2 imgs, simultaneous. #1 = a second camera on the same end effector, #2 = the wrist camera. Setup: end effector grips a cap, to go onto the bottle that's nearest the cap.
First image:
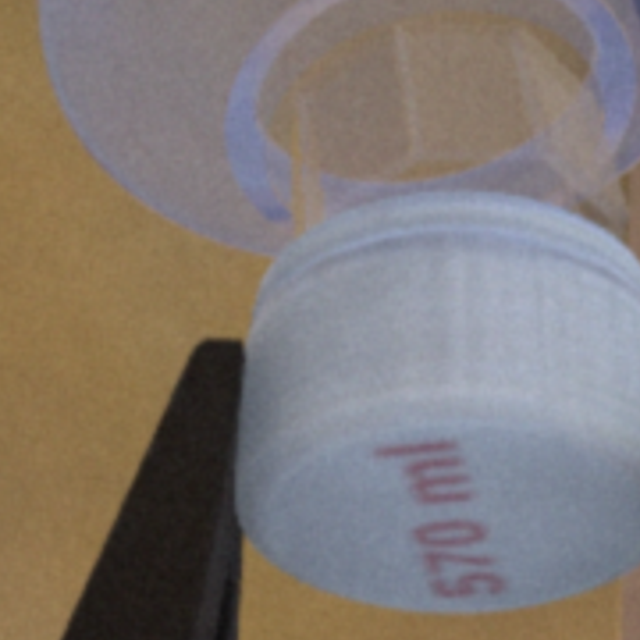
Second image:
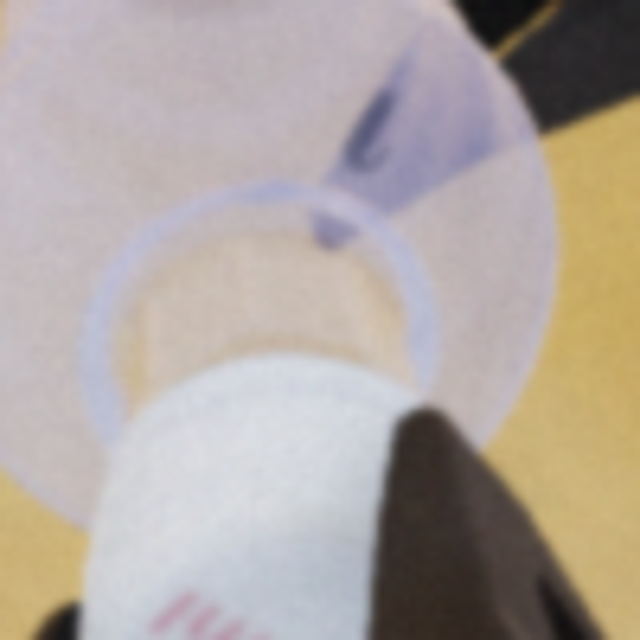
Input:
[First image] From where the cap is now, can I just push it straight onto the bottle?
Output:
Not yet. Swing the cap's tail end 7 degrees right, pivoting on its leading end. Move the cap 1 mm right and 2 mm closer to the camera. Then push it straight on.
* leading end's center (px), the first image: [454, 316]
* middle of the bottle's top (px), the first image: [461, 263]
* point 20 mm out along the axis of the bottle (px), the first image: [501, 473]
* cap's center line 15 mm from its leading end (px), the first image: [457, 482]
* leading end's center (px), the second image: [286, 500]
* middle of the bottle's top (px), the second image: [276, 452]
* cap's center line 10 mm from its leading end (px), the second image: [289, 589]
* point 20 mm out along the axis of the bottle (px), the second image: [299, 608]
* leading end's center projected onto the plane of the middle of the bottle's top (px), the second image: [282, 474]
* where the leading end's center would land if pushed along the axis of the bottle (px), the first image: [448, 281]
